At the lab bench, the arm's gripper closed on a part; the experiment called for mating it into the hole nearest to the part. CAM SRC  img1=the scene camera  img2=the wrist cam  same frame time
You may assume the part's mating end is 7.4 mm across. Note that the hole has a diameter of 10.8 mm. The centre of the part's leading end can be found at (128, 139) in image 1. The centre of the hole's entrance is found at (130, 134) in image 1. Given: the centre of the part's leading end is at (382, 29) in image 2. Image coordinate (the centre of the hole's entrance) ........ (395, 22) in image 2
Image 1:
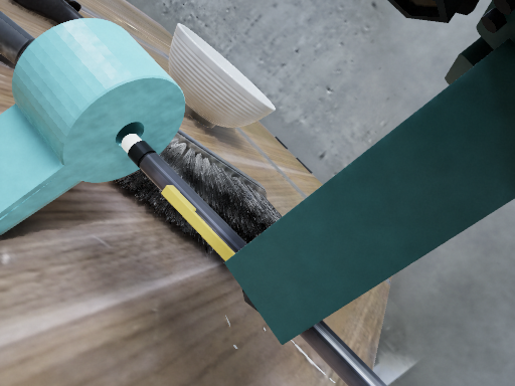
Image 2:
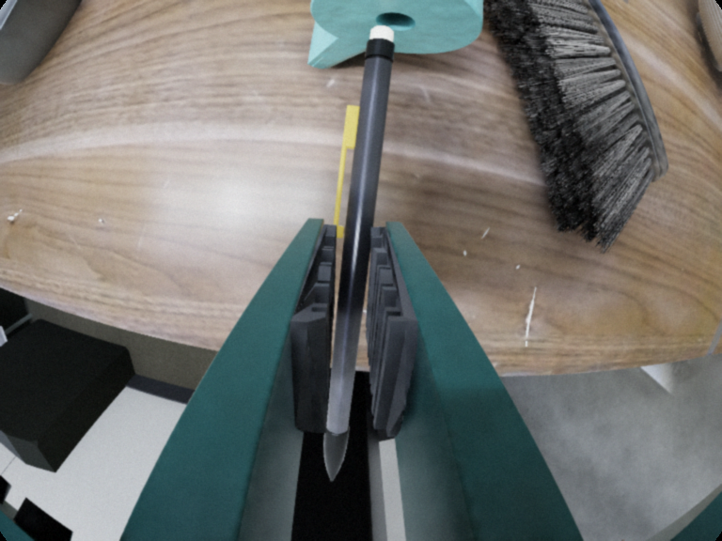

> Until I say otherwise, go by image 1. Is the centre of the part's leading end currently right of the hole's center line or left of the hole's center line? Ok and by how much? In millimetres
left, 1.7 mm
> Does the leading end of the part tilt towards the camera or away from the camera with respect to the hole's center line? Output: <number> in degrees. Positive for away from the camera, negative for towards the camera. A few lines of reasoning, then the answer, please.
If it were straight, the part would be seen about 56° from end-on
It's seen about 55° from end-on
Its rear end leans 56 - 55 = 1° towards the camera, so its leading end points away from the camera
=> 1
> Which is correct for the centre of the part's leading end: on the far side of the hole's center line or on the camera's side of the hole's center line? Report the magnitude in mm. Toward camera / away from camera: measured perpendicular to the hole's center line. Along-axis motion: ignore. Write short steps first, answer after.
Image 1: leading end at (128, 139), hole at (130, 134)
Image 2: leading end at (382, 29), hole at (395, 22)
Let g be the gap along the axis, d the offset away from image 1's camera, and s the offset to the right in image 1
s ≈ -1.7 mm
In image 1 it looks 1.0 mm out along the axis: 0.83 g + 0.56 d = 1.0
In image 2 it looks -3.2 mm across the axis (right is positive): 0.87 d + 0.49 s = -3.2
Solving: g = 3.0 mm, d = -2.7 mm
=> camera's side, 2.7 mm
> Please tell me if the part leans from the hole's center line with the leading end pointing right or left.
left
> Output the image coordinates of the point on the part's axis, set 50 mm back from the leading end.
(233, 247)
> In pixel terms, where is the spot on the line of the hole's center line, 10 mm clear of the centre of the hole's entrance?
(147, 154)
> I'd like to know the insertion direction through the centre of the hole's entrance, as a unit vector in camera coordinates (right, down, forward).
[-0.66, -0.70, 0.26]
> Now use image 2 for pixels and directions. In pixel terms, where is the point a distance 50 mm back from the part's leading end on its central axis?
(361, 207)
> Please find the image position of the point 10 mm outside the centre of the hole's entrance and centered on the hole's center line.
(391, 52)
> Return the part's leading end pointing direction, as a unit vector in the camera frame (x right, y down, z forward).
[0.11, -0.96, -0.25]
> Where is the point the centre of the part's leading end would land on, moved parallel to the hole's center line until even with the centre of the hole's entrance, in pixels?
(383, 20)
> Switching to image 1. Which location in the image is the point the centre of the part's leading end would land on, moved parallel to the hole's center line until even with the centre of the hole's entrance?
(122, 133)
